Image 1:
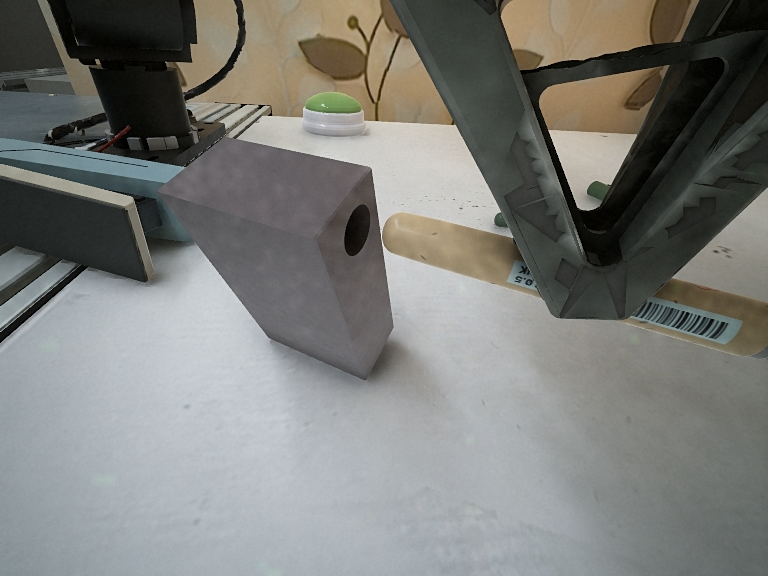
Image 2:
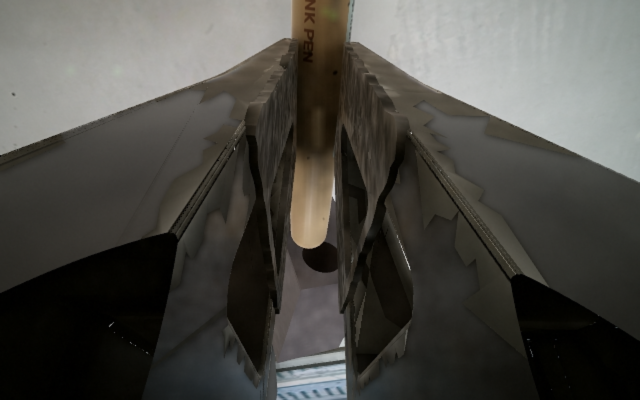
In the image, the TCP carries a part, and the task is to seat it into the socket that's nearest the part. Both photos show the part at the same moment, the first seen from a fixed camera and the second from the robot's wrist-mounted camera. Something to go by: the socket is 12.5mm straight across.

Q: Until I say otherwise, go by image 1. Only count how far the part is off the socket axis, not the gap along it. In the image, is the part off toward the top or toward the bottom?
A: Top
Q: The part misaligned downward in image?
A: No
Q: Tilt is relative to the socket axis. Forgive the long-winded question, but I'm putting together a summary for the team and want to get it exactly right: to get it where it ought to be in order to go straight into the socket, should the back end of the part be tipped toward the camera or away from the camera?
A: Toward
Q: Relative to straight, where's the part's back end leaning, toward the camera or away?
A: It's leaning away from the camera.
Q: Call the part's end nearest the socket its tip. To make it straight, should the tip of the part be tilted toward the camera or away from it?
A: The tip should be tilted 10° away from the camera.
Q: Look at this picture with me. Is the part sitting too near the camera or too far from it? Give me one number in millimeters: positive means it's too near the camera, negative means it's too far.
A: -5 mm
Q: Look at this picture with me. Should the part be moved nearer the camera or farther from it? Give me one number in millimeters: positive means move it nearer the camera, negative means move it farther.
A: +5 mm
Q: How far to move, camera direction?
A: 5 mm toward the camera.
